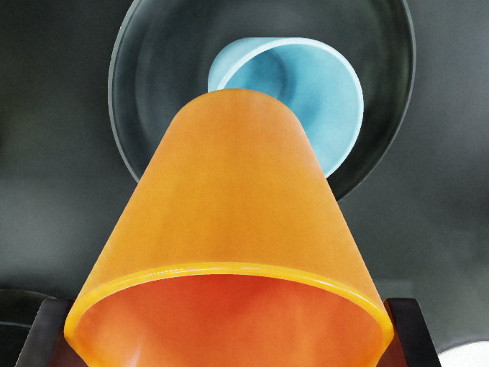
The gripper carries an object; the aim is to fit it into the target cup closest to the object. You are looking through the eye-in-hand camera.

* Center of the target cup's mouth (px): [288, 126]
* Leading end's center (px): [236, 149]
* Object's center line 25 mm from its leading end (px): [234, 193]
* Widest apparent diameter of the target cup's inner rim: 158 px
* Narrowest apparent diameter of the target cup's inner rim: 136 px
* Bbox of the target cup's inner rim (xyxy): [212, 44, 359, 192]
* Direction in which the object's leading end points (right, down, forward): [0.01, -0.73, 0.68]
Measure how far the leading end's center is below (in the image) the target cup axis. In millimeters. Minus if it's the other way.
-3.7
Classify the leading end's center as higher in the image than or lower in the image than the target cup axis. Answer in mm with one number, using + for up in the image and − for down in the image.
3.7
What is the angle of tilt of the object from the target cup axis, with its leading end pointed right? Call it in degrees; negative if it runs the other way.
12
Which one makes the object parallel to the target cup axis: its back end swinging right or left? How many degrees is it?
12° right
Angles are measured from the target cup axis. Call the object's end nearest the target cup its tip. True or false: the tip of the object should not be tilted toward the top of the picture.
True
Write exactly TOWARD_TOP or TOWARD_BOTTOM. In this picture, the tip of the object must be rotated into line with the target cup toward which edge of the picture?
TOWARD_BOTTOM
